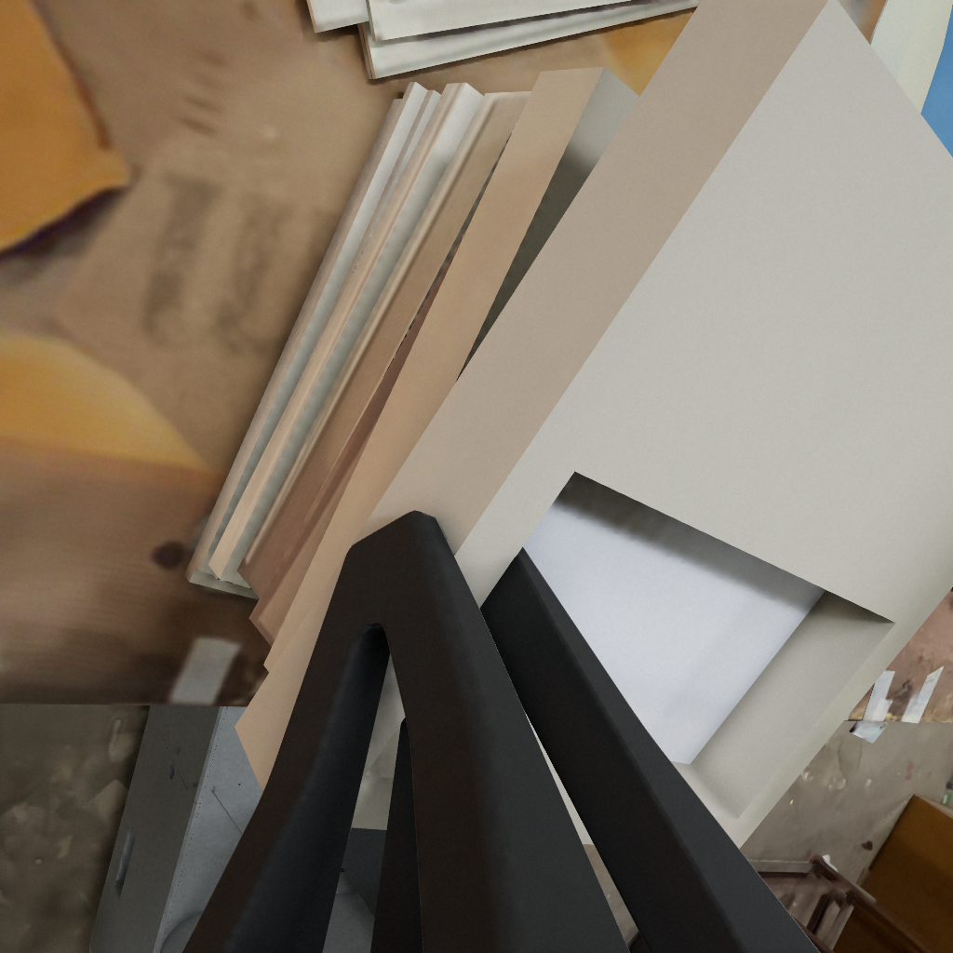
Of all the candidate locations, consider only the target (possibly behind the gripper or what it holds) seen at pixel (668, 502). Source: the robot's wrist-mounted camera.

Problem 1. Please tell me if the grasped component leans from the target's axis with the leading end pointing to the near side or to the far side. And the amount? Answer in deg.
Near side, 5°

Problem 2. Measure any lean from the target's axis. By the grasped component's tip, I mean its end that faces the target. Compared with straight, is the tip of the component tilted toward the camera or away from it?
The tip is tilted 5° toward the camera.

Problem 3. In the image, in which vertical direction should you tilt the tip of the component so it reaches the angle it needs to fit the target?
Down

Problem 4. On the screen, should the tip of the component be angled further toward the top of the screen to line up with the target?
No

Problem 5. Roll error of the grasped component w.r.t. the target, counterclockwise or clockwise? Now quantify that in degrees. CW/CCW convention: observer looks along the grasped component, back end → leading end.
Clockwise, 1°

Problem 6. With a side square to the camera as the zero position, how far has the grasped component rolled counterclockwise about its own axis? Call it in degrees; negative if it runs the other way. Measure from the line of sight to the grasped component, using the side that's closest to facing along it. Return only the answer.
8

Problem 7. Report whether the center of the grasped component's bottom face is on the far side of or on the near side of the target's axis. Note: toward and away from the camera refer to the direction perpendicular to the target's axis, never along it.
Near side

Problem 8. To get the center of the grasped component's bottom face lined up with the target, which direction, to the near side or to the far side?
Far side
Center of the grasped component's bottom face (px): (694, 505)
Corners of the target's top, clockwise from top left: (603, 63), (938, 347), (712, 799), (296, 715)
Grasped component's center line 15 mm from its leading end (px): (752, 553)
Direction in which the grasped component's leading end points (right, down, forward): [-0.47, -0.50, 0.72]
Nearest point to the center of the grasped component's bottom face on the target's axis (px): (751, 541)
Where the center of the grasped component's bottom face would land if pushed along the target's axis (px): (611, 467)
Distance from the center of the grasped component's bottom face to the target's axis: 18 mm
